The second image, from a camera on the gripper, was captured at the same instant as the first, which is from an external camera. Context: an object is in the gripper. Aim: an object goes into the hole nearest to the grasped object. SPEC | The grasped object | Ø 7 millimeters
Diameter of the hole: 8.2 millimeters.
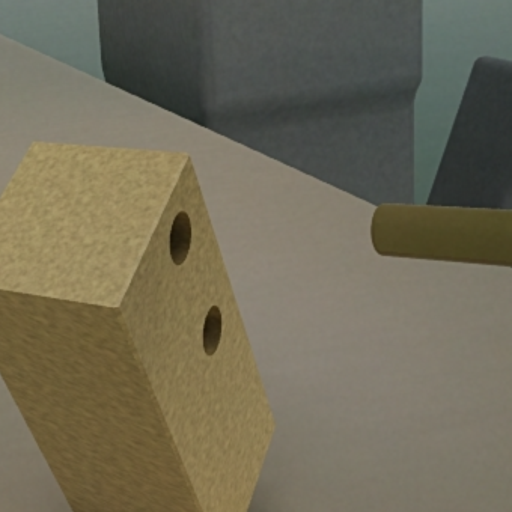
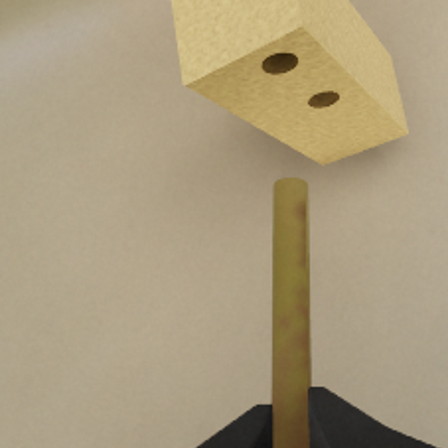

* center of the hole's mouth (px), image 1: x=180, y=238
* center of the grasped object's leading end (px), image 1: x=381, y=229
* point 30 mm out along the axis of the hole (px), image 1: x=388, y=262
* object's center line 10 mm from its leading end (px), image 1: x=458, y=234
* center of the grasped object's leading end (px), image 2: x=290, y=184
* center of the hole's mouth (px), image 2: x=280, y=63
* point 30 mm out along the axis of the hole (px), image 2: x=303, y=193
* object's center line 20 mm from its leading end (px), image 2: x=291, y=283
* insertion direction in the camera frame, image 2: [-0.17, -0.96, 0.21]
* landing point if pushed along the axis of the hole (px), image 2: x=266, y=50
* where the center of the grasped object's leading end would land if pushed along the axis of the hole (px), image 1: x=171, y=207

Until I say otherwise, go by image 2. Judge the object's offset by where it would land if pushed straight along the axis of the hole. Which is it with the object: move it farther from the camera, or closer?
Move it farther from the camera, 5.7 mm.

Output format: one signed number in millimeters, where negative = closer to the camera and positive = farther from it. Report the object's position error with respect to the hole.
-5.7

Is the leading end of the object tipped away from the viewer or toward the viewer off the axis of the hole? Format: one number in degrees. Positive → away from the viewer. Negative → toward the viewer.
6

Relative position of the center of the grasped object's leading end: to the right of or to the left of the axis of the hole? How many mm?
2.2 mm left

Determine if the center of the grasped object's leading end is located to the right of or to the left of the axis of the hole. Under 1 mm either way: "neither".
left

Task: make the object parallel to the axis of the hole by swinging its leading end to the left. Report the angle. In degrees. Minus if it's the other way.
9

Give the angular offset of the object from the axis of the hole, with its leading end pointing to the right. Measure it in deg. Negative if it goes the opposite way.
9

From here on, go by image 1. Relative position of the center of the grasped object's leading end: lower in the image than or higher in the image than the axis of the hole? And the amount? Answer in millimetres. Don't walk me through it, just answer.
4.3 mm higher

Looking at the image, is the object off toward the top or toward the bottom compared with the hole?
It's off toward the top of the image.
